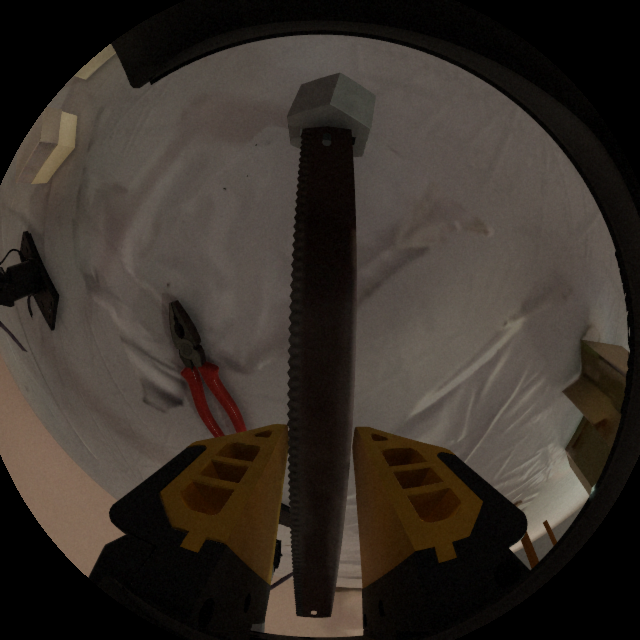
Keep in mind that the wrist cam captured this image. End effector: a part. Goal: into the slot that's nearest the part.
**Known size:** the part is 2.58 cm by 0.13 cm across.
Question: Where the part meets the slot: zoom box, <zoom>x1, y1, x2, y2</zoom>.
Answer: <zoom>230, 90, 410, 270</zoom>
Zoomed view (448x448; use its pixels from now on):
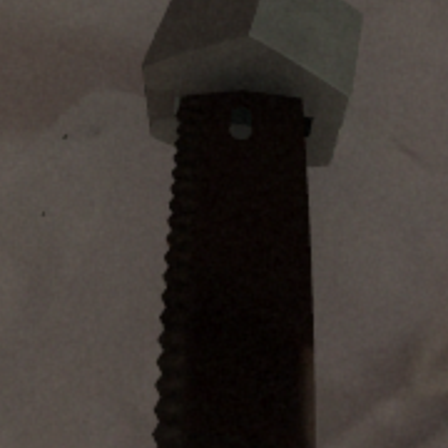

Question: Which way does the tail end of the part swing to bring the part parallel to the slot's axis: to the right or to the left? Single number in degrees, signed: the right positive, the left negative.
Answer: -9

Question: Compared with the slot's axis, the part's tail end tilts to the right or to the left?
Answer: right

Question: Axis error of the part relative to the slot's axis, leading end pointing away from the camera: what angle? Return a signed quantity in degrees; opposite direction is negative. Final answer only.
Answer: 5

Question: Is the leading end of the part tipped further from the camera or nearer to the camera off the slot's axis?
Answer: further

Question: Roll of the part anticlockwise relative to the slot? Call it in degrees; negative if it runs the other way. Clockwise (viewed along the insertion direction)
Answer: 3

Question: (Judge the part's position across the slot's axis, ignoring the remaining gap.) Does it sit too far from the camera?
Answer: No.

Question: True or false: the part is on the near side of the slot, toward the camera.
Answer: True
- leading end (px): (241, 92)
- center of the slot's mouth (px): (242, 115)
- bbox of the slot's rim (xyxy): [173, 96, 313, 137]
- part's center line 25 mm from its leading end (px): (240, 170)
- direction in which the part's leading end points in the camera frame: [0.03, -1.00, 0.07]
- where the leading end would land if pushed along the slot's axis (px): (242, 87)
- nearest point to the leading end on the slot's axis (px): (241, 119)
